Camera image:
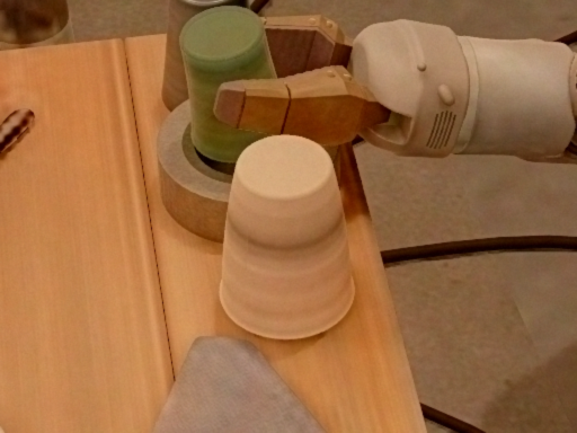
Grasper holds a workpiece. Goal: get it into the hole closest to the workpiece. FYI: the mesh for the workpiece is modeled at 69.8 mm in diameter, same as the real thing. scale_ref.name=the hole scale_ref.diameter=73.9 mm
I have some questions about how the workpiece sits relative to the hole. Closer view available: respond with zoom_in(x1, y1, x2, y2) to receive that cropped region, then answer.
zoom_in(90, 10, 330, 250)
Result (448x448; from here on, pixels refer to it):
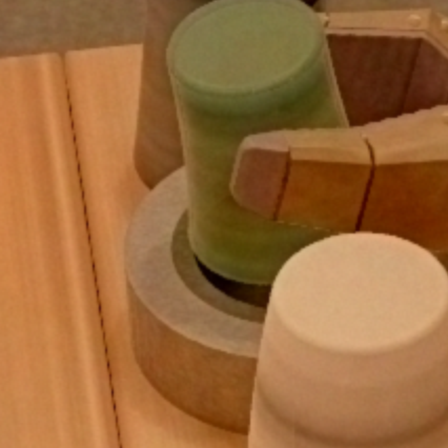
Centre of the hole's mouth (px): (295, 243)
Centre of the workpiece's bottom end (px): (283, 220)
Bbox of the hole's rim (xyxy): [193, 178, 396, 310]
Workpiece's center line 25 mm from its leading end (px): (272, 168)
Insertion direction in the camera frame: [0.01, 0.73, 0.68]
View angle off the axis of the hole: 50 deg
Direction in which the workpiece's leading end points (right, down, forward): [0.14, 0.71, 0.69]
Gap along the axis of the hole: 6 mm
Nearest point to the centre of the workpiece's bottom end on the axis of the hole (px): (294, 229)
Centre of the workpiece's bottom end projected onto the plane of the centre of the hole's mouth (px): (284, 234)
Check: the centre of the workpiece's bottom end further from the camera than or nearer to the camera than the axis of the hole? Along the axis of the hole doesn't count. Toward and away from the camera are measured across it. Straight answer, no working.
Further
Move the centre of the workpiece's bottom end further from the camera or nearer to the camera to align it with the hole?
Nearer
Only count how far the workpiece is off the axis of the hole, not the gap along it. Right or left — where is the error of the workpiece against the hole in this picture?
Left
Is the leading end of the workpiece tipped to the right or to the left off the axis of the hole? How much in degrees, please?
8 deg right
